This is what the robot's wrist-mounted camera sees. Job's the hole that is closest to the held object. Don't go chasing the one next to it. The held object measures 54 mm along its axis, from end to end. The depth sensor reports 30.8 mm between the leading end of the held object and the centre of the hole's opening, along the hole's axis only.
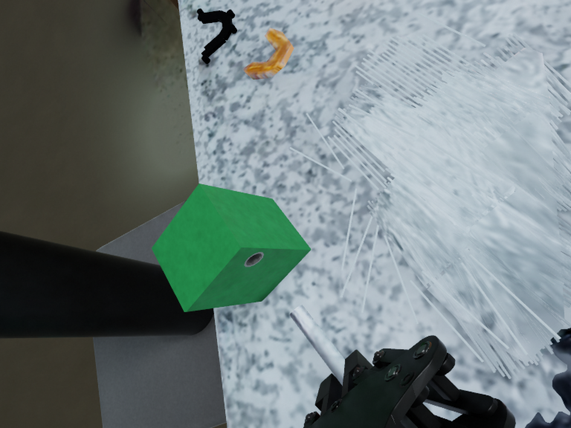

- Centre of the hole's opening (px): (254, 259)
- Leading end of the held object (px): (296, 310)
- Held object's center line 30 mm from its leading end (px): (337, 364)
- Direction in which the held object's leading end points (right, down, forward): [-0.59, -0.68, 0.43]
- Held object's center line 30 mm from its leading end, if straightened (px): (334, 366)
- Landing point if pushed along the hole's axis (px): (262, 260)
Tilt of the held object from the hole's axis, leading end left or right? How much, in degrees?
Left, 3°
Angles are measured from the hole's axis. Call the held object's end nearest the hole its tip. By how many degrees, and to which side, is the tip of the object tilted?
3° to the left
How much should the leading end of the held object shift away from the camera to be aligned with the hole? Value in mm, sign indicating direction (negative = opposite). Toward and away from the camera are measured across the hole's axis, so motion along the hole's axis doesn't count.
-7
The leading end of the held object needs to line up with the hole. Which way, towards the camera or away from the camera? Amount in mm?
Towards, 7 mm
